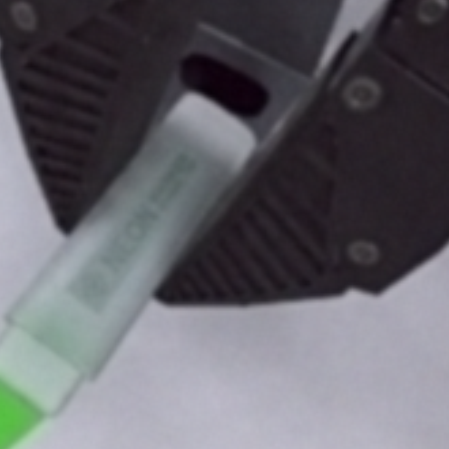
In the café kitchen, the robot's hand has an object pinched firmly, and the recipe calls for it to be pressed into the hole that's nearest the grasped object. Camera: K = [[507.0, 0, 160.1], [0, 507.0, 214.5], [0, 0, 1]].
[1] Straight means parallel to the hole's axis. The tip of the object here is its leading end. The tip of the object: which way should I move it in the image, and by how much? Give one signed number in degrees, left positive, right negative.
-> 9°
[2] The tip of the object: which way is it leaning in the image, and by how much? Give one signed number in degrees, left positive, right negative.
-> -9°
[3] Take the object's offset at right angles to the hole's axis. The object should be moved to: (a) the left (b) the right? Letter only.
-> a
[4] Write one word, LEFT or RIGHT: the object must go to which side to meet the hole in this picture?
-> LEFT
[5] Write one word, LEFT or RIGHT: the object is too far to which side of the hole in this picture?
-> RIGHT
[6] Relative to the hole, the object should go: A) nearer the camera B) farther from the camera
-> A
